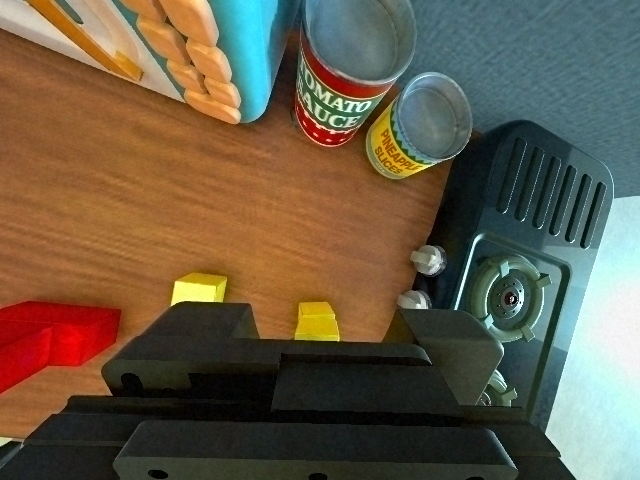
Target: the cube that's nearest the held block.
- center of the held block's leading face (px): (316, 336)
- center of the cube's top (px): (318, 331)
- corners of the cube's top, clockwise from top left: (301, 315), (335, 313), (334, 347), (300, 350)
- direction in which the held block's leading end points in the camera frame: [-0.01, 0.04, 1.00]
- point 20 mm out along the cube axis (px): (323, 345)
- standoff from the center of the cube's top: 6 mm
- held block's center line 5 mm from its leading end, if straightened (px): (317, 339)
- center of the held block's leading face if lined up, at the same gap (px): (319, 335)
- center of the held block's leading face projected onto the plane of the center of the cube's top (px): (315, 332)
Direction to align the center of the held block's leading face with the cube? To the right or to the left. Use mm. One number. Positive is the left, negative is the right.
-3
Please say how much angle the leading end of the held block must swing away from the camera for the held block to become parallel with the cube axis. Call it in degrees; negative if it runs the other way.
-8
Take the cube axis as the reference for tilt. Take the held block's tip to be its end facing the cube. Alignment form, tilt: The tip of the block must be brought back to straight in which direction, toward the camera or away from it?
The tip must be brought back 8° toward the camera.
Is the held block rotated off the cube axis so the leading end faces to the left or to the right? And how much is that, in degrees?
right, 9°
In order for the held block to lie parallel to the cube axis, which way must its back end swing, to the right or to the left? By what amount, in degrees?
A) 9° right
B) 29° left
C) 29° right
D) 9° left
A
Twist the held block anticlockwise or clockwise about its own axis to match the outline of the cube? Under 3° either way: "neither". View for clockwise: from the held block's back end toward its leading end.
neither
